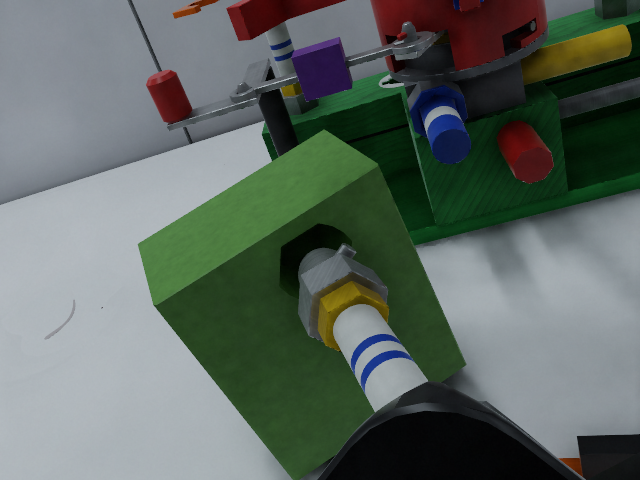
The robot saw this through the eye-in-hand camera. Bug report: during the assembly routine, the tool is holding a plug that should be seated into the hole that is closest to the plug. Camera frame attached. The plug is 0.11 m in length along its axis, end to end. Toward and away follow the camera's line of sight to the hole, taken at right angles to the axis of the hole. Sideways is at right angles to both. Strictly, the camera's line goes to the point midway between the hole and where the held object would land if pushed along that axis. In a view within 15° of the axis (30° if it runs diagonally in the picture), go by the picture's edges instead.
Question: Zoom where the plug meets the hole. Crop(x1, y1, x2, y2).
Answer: crop(210, 170, 470, 430)
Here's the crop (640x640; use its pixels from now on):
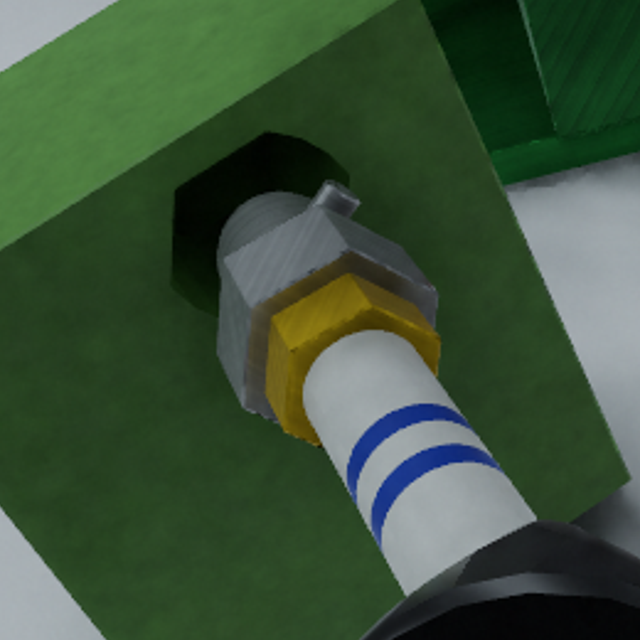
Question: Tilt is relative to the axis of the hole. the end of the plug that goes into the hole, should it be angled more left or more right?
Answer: left
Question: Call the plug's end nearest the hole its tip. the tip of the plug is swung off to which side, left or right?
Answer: right
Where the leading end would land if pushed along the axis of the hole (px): (263, 230)
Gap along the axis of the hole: 3.2 mm
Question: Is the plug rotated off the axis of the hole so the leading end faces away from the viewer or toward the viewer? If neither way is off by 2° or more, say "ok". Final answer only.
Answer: Away
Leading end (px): (272, 241)
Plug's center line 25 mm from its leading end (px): (332, 337)
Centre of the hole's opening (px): (261, 230)
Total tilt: 5°
